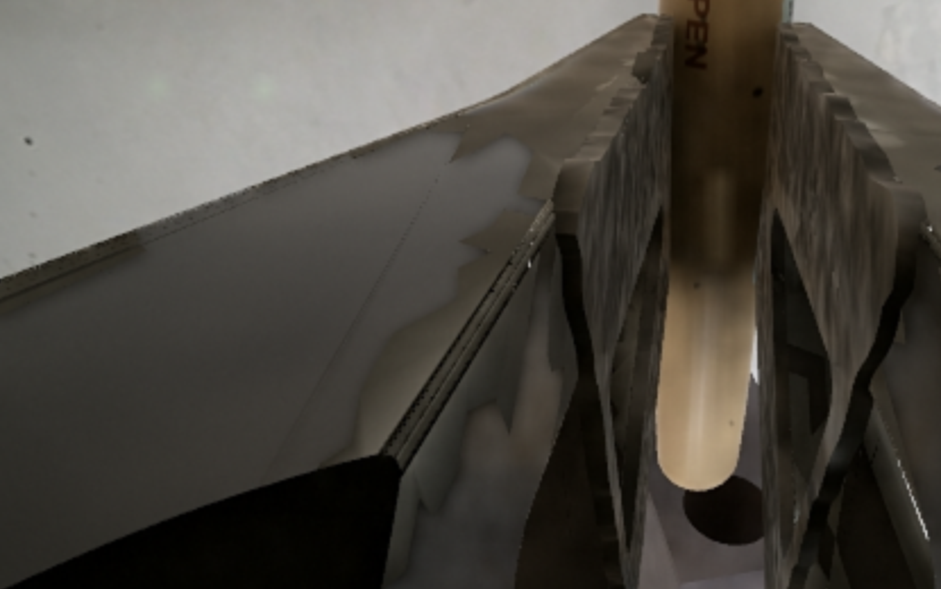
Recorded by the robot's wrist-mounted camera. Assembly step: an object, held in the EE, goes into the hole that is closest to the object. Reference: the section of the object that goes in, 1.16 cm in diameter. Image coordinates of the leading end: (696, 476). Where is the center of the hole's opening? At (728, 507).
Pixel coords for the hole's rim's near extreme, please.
(717, 542)
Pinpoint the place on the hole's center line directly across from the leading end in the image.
(735, 486)
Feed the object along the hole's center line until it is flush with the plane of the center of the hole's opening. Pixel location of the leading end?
(689, 498)
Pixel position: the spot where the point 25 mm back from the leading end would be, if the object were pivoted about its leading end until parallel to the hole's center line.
(742, 326)
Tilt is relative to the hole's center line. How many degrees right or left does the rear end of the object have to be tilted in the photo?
10.0° right.
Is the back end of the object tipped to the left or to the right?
left
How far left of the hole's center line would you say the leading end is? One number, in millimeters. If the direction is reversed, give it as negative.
5
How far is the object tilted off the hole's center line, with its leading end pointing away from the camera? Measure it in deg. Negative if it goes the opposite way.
-2.7
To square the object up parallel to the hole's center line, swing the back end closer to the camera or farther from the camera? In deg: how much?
2.7° closer
